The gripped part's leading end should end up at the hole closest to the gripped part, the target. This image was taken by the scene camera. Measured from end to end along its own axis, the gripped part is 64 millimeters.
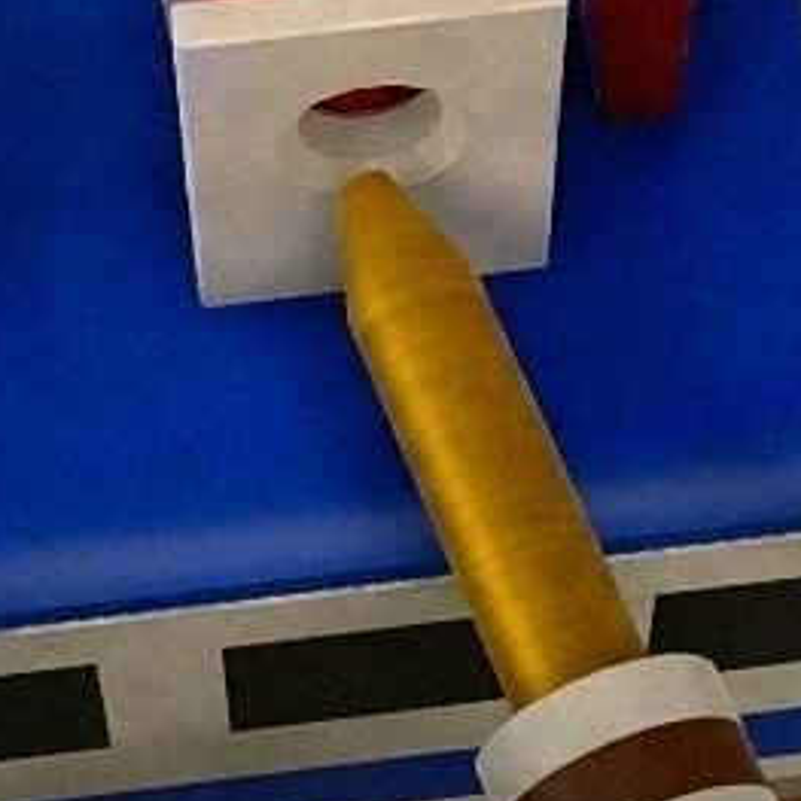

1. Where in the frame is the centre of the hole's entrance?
[373, 138]
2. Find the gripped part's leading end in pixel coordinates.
[363, 186]
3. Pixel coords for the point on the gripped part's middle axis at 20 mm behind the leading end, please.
[488, 472]
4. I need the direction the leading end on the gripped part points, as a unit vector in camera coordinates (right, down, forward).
[-0.34, -0.81, 0.48]
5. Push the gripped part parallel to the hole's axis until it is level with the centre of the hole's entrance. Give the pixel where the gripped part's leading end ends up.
[360, 165]
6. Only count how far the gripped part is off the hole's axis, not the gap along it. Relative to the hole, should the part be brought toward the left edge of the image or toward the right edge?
It should be brought toward the right edge.
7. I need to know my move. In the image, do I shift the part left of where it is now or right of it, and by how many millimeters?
Right of it, 1.0 mm
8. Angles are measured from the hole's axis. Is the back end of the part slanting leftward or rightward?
It slants rightward.
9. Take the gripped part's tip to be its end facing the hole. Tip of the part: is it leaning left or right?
Left.
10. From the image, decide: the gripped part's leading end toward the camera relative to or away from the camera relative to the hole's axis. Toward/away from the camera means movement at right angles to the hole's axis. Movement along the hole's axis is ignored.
away
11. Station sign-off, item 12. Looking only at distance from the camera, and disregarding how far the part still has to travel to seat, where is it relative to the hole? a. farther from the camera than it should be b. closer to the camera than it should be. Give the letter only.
a
